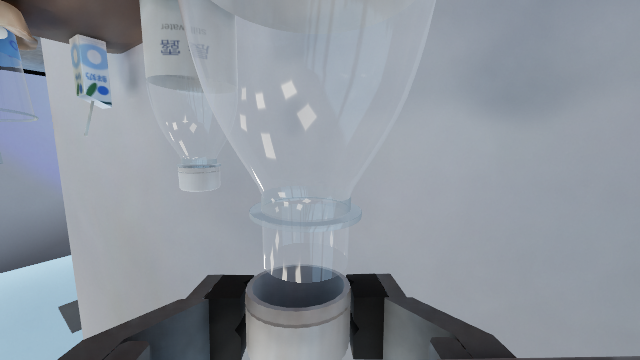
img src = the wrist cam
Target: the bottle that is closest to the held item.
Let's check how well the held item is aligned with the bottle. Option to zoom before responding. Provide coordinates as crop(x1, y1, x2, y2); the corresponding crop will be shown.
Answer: crop(170, 140, 390, 360)
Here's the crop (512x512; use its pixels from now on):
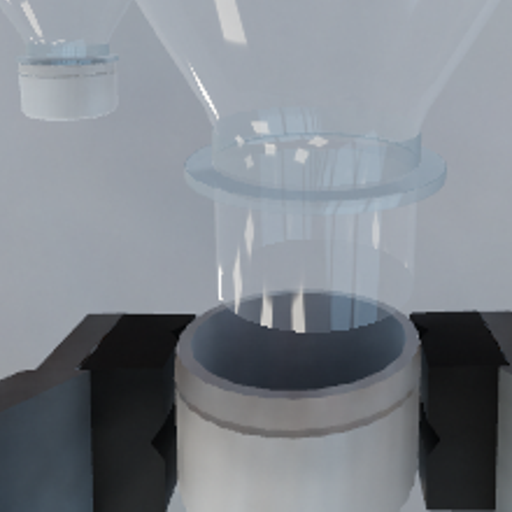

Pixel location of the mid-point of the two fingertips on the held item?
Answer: [304, 355]

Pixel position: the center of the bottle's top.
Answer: [317, 173]

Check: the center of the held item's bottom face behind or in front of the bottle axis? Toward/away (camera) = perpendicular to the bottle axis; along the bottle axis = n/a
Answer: in front

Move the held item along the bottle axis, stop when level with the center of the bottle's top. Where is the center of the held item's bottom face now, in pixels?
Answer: [301, 180]

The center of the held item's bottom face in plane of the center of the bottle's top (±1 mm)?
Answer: no

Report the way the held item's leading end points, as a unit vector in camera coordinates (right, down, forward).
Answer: [0.01, -1.00, -0.03]

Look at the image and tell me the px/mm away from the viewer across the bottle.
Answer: 2.2

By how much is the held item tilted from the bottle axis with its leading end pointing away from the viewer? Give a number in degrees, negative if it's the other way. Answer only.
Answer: 7

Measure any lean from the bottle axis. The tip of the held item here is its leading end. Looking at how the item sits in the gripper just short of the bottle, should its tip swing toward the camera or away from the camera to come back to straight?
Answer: Its tip should swing 7° toward the camera.

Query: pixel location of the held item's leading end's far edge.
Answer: [302, 288]

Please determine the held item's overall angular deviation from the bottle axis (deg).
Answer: 7 degrees

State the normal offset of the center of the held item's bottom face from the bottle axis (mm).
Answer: 4 mm
